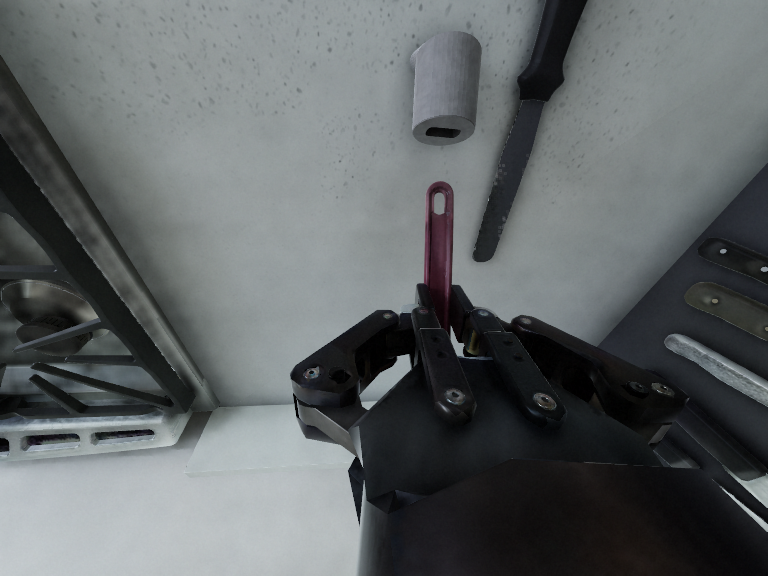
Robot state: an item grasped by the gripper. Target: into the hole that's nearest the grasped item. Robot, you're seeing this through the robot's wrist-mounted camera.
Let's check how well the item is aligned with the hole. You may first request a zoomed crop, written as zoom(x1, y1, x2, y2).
zoom(350, 80, 530, 260)
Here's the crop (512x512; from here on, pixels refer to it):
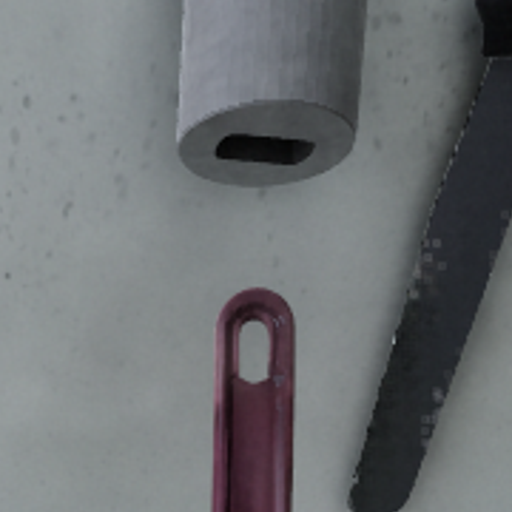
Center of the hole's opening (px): (264, 150)
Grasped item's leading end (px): (254, 292)
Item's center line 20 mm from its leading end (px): (254, 367)
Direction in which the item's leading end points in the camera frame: [0.04, -0.99, 0.15]
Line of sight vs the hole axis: 66°
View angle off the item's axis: 58°
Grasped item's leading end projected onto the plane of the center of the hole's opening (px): (264, 149)
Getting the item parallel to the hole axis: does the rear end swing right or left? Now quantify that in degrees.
3° left
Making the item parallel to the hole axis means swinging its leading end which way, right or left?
Right
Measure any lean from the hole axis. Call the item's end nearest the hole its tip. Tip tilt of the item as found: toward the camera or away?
As found, the tip is tilted 16° away from the camera.
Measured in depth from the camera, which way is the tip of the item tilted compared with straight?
Away from the camera
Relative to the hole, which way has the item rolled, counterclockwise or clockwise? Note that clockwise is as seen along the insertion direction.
Counterclockwise
